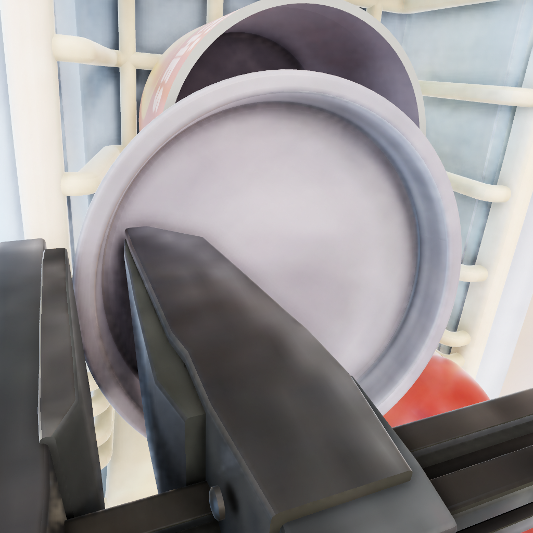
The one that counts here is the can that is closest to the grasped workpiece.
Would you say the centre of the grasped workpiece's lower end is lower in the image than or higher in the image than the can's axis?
lower

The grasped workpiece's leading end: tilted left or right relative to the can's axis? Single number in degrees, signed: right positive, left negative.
0

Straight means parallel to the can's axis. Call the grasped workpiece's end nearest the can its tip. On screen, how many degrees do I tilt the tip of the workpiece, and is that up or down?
7°, up

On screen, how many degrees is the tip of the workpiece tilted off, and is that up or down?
7°, down

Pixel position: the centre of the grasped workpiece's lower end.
(275, 275)

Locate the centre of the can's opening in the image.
(303, 156)

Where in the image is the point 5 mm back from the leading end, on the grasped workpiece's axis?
(285, 283)

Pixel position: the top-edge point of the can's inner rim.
(307, 1)

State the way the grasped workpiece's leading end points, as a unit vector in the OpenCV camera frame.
[-0.33, -0.26, 0.91]

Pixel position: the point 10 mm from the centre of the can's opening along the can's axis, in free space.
(322, 164)

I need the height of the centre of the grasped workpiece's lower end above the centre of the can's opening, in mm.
26.8 mm

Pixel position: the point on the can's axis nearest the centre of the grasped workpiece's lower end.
(363, 182)

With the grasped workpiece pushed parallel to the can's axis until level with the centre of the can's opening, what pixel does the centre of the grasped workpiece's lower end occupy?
(234, 229)
